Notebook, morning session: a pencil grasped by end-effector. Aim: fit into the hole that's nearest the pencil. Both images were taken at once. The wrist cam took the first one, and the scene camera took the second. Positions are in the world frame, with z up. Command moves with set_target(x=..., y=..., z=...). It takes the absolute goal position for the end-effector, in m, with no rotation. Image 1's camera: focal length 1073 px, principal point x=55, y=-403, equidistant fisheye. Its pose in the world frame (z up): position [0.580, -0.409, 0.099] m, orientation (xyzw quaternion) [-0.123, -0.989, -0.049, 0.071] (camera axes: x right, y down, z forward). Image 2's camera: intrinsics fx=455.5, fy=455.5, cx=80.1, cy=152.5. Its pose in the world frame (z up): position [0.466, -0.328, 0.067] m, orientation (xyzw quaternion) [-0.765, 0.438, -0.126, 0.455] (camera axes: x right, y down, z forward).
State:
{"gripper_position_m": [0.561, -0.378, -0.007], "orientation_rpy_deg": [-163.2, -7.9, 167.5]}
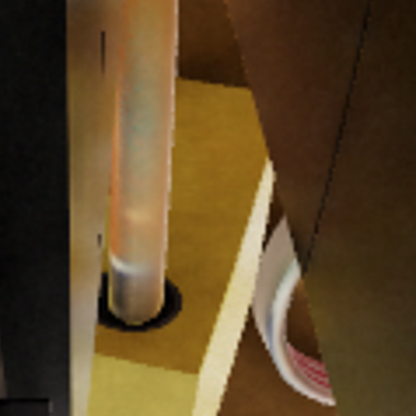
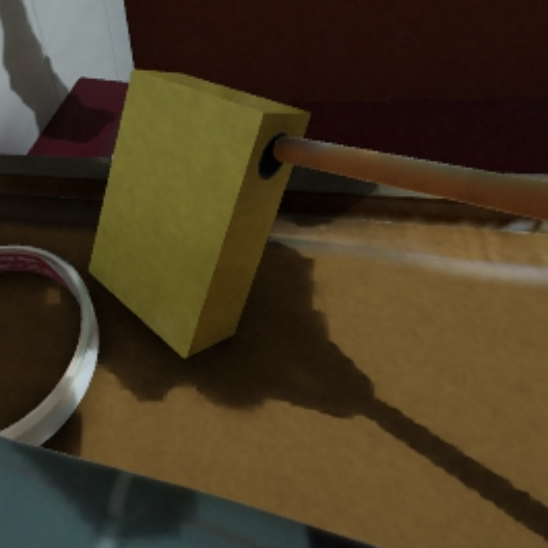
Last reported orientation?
[-163.2, -7.9, 167.5]
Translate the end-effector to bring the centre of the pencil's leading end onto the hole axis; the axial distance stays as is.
set_target(x=0.561, y=-0.378, z=-0.010)
